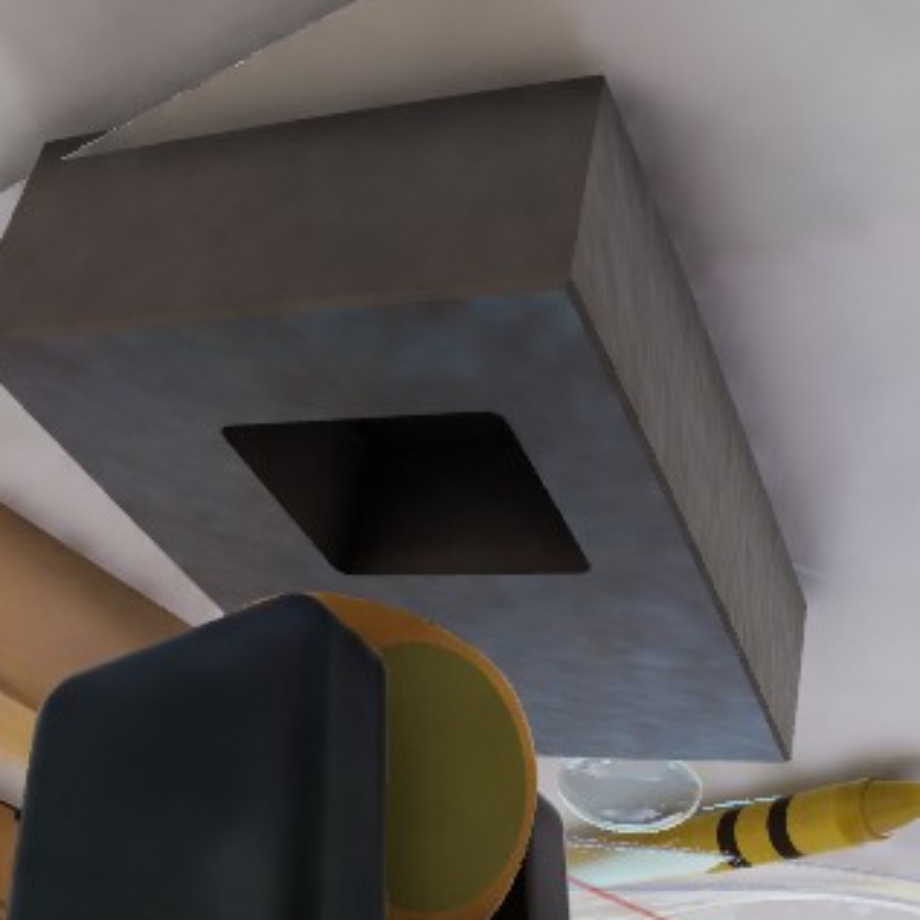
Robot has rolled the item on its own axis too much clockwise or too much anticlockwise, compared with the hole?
anticlockwise
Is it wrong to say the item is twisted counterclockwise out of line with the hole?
No
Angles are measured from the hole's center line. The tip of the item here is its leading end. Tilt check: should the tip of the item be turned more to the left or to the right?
left
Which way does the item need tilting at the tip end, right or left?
Left
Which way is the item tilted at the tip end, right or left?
Right
